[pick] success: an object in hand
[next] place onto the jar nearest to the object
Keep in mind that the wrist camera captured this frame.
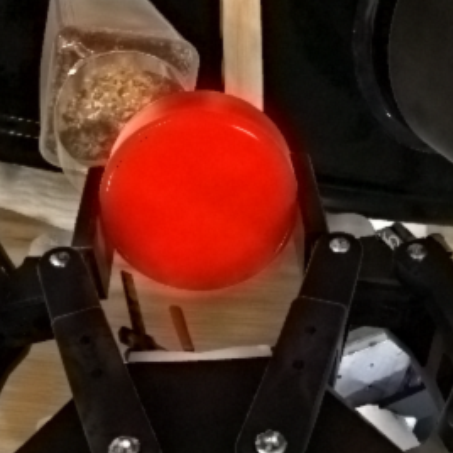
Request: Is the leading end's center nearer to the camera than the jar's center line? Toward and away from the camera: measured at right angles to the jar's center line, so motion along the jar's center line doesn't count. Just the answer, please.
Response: No
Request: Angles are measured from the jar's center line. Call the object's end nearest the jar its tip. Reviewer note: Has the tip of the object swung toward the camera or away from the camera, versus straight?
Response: The tip has swung 10° away from the camera.
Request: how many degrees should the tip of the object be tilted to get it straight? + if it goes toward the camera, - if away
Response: +10°
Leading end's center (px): x=200, y=179
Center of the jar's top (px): x=131, y=141
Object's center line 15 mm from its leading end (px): x=199, y=199
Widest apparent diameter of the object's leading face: 184 px
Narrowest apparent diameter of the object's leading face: 168 px
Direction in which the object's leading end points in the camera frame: [0.03, -0.22, 0.97]
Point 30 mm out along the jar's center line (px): x=144, y=182
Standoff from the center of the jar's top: 25.2 mm
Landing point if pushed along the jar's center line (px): x=183, y=146
